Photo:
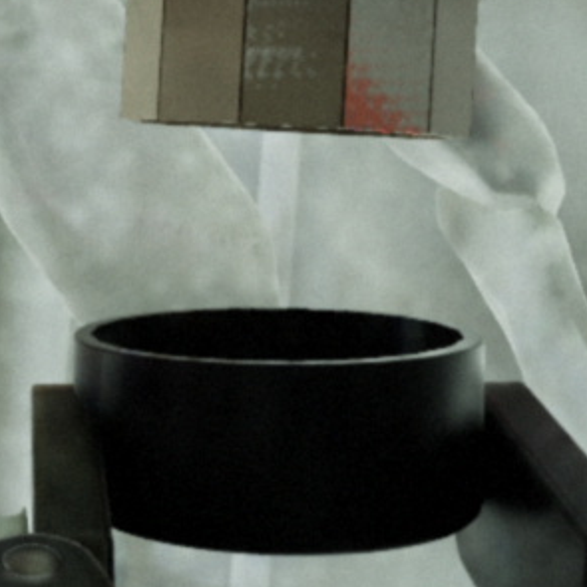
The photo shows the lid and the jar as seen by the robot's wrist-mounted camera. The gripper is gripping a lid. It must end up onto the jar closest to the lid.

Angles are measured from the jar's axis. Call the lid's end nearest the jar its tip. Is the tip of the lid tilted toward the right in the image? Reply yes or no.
no

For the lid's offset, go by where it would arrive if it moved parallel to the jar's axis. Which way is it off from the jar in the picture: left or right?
Left

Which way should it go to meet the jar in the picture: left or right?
Right

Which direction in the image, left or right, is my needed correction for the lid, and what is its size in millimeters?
Right, 0.7 mm
